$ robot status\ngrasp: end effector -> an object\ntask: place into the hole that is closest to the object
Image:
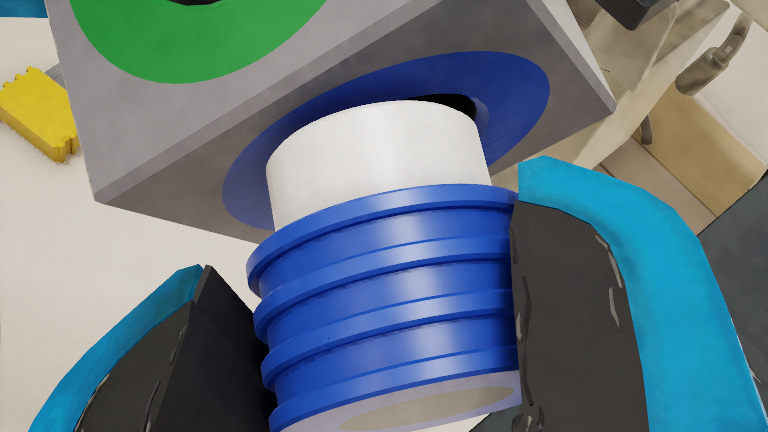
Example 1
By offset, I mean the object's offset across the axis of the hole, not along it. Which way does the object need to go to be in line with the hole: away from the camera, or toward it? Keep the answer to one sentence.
It needs to go away from the camera.

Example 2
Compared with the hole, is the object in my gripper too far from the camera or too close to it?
It's too close to the camera.

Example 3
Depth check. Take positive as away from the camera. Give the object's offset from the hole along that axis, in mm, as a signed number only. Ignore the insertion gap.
-17

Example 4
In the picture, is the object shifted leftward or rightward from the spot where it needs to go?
It's shifted leftward.

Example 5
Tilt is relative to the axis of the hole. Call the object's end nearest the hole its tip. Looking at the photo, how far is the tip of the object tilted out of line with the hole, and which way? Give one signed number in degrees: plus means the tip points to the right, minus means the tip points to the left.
8°

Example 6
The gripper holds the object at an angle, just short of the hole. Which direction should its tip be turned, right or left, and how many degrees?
Left, 8 degrees

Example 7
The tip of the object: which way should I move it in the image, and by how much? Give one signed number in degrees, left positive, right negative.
8°
